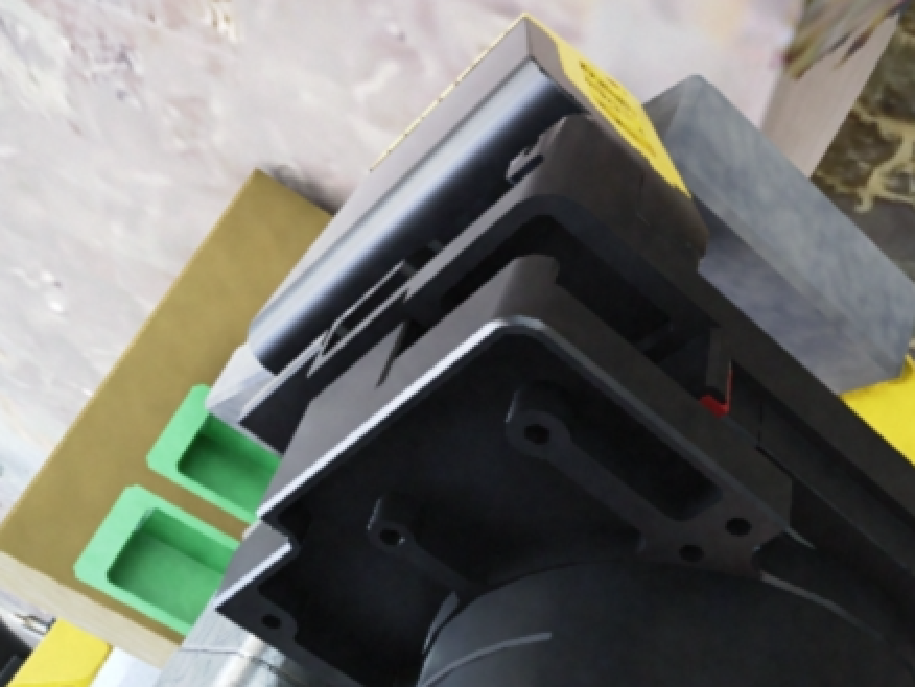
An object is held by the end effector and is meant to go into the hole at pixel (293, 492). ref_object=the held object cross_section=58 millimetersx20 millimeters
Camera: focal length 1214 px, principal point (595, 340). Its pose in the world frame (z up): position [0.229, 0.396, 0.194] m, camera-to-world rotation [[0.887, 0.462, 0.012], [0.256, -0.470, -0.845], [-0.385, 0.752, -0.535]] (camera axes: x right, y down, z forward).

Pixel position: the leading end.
(309, 438)
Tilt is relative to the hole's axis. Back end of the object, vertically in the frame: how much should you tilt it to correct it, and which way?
3°, up
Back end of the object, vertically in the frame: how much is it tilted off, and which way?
3°, down
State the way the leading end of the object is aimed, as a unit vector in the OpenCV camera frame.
[-0.62, 0.25, 0.74]
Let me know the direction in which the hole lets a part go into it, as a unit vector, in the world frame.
[-0.24, -0.97, 0.00]
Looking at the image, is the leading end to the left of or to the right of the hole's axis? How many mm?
right, 0.2 mm
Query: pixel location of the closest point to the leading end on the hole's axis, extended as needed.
(304, 481)
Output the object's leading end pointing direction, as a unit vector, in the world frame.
[-0.43, -0.90, 0.03]
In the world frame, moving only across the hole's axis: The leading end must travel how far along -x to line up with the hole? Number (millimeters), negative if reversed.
-4.8
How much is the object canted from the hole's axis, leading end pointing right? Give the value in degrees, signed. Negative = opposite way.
-11
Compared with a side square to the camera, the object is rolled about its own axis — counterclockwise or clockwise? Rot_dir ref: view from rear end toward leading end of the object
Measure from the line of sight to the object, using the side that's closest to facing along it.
counterclockwise
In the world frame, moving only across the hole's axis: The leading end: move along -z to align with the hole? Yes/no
no
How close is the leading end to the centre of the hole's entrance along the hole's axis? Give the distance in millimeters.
11.4 mm
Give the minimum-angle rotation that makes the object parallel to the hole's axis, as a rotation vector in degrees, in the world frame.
[2, 0, 11]
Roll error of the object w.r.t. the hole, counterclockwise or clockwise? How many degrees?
counterclockwise, 1°
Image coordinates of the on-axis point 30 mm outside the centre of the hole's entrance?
(324, 462)
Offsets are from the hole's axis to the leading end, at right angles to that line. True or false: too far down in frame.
False
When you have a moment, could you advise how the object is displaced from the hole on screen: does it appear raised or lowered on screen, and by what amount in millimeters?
Raised, 11.9 mm
